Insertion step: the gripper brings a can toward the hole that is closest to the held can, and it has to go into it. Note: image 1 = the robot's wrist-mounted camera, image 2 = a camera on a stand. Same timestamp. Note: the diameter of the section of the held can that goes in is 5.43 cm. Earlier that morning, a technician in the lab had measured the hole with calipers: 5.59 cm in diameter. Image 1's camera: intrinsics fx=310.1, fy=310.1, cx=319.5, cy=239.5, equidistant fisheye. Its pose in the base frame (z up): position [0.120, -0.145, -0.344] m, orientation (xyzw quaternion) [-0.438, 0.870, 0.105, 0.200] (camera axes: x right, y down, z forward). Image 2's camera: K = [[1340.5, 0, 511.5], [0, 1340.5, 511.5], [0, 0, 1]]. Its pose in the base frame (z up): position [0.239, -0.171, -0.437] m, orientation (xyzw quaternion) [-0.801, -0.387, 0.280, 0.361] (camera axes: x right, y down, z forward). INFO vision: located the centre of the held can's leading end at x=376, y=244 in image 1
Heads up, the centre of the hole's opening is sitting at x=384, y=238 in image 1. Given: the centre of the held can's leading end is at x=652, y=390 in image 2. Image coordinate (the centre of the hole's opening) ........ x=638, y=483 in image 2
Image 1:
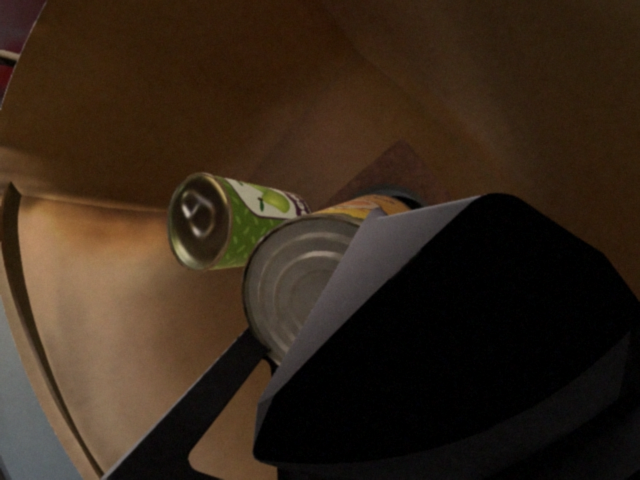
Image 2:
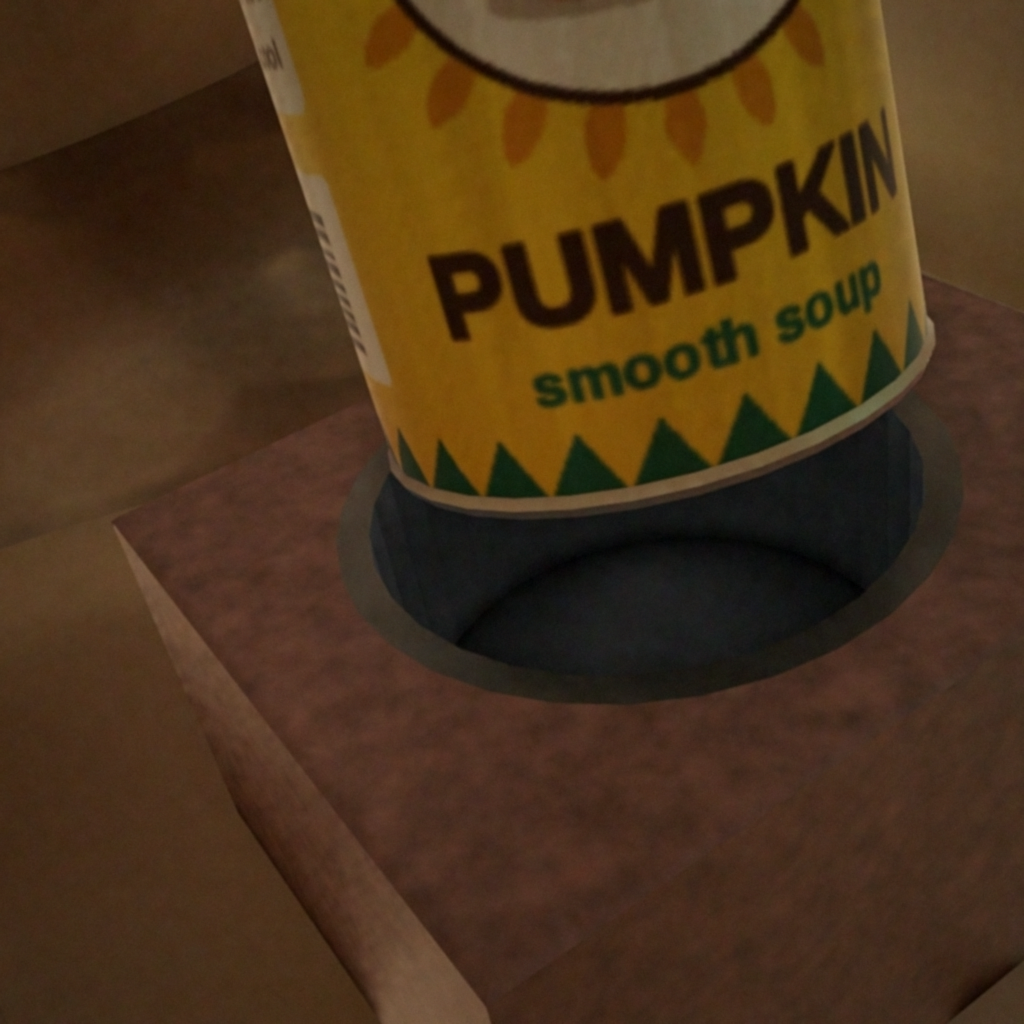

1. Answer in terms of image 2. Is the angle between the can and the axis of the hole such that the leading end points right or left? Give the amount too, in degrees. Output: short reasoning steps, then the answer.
Leading end at x=652, y=390
30 mm back along its center line: x=580, y=88
If it were straight, that would be at x=615, y=96
The difference has a component of 33.8 px left
At about 11.33 px/mm, that's 33.8 / 11.33 = 3.0 mm
Its back end leans asin(3.0 / 30) = 6° that way, so its leading end points right
So: 6° right

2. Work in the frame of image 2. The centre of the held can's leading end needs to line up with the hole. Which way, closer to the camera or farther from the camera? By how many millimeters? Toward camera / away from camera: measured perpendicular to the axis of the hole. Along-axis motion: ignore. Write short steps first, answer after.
Image 2: leading end at x=652, y=390, hole at x=638, y=483
Image 1: leading end at x=376, y=244, hole at x=384, y=238
Let g be the gap along the axis, d the offset away from image 2's camera, and s the offset to the right in image 2
s ≈ 2.7 mm
In image 2 it looks 9.0 mm out along the axis: 0.82 g + 0.58 d - 0.01 s = 9.0
In image 1 it looks 3.1 mm across the axis (down is positive): 1.0 d + 0.03 s = 3.1
Solving: g = 8.9 mm, d = 3.0 mm
So: 3.0 mm closer

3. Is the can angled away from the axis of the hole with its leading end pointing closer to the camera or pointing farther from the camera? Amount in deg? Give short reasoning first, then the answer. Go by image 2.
If it were straight, the can would be seen about 59° from end-on
It's seen about 70° from end-on
Its back end leans 70 - 59 = 11° farther from the camera, so its leading end points closer to the camera
So: 11° closer
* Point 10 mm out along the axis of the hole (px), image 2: x=626, y=401
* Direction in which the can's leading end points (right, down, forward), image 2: [0.26, 0.88, 0.40]
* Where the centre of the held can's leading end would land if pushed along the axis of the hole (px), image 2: x=662, y=463
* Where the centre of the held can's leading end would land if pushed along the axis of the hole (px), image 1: x=380, y=244

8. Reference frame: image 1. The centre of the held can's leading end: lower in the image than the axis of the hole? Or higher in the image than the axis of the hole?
Lower

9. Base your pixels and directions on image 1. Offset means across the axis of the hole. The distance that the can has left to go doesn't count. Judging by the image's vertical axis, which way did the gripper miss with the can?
Down
